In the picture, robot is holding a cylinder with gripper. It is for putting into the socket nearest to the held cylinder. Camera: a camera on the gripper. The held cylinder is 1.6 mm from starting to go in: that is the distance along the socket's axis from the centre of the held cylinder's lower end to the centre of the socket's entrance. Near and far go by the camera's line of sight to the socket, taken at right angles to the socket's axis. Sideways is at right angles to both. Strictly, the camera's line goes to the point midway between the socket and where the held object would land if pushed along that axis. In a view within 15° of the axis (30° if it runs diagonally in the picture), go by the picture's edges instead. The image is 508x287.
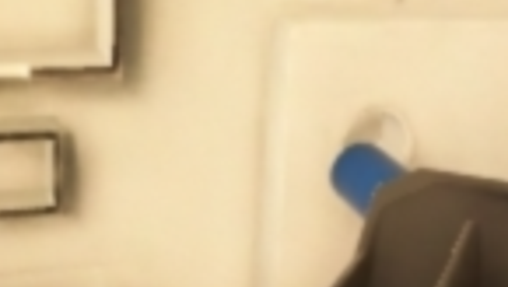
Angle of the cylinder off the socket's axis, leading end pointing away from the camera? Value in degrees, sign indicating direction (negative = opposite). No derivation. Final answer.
+1
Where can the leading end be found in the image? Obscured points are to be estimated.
[359, 172]
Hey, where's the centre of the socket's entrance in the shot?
[375, 145]
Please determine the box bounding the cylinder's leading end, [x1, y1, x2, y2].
[329, 141, 388, 202]
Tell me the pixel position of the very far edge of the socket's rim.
[398, 163]
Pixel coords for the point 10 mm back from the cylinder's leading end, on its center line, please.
[375, 185]
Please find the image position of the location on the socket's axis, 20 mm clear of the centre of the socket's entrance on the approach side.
[411, 171]
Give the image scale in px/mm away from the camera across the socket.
3.5
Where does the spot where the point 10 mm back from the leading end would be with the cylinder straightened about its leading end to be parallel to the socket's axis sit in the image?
[376, 185]
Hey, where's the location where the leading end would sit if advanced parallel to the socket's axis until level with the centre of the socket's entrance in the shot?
[356, 170]
